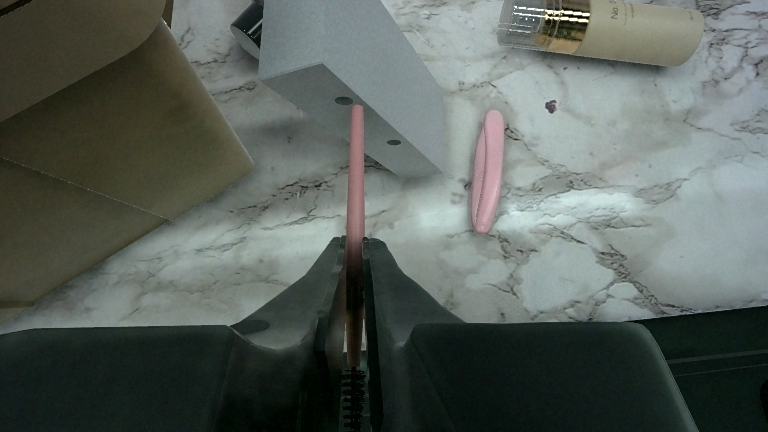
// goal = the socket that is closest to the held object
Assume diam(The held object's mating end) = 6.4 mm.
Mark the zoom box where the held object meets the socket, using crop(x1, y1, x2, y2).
crop(320, 80, 430, 190)
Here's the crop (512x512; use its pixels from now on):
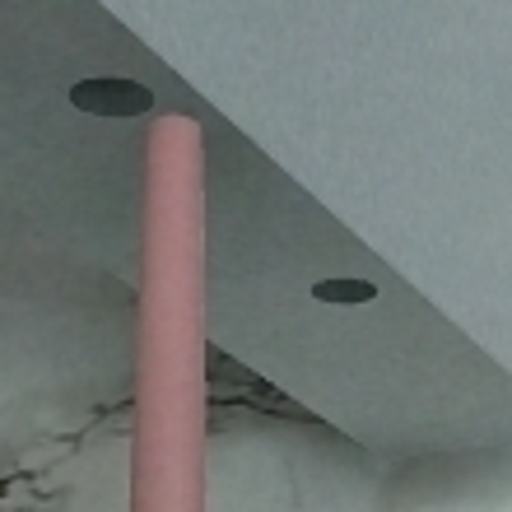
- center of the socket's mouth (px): (111, 97)
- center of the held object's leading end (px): (173, 123)
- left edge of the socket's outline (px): (68, 95)
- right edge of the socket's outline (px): (155, 100)
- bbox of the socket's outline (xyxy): [68, 76, 154, 117]
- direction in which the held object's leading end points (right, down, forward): [0.00, -0.97, 0.22]
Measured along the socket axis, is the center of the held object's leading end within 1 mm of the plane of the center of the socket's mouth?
no
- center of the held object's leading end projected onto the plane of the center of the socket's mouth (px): (174, 89)
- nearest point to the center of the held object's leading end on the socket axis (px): (110, 131)
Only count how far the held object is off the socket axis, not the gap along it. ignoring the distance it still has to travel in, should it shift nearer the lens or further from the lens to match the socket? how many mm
further from the lens, 2.1 mm
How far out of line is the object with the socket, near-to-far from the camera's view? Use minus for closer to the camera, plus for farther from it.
-2.1 mm
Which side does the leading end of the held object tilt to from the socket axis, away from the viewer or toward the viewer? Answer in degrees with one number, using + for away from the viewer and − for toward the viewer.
1
